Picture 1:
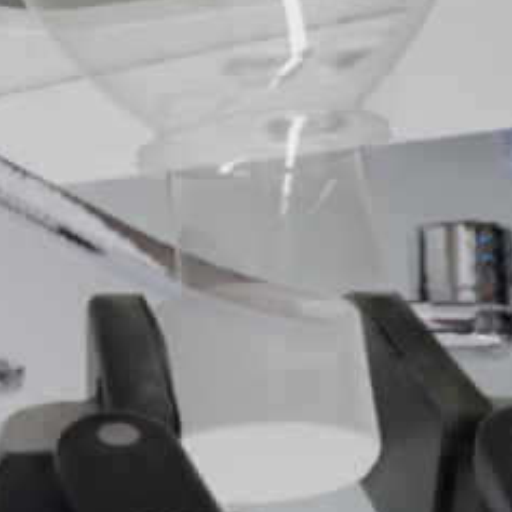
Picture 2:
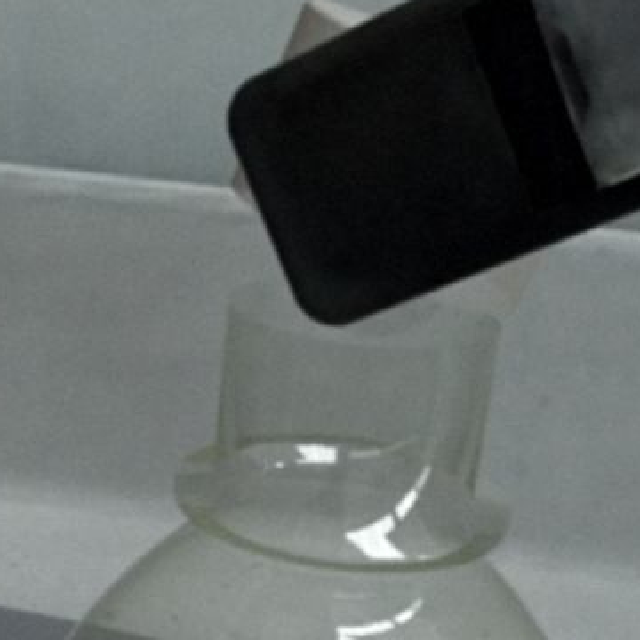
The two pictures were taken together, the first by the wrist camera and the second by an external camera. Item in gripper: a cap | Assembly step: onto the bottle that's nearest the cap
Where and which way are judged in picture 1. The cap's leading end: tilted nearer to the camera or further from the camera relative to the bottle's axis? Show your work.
If it were straight, the cap would be seen about 85° from end-on
It's seen about 66° from end-on
Its tail end leans 85 - 66 = 19° nearer to the camera, so its leading end points further from the camera
=> further
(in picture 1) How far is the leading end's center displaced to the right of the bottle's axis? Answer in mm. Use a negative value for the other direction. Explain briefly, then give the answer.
Leading end at (244, 333), bottle at (263, 157)
Gap along the axis ≈ 22.7 mm
Pushed straight on, it lands at (222, 162)
Its miss has a component of 41.2 px to the left
Scale that way ≈ 7.7 px/mm
Offset = 41.2 / 7.7 = 5.4 mm
=> -5.4
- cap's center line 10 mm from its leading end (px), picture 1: (252, 407)
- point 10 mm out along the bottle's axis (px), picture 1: (273, 231)
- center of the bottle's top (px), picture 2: (342, 484)
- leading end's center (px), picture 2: (373, 243)
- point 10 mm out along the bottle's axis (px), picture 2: (354, 386)
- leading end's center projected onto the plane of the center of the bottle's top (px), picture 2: (347, 466)
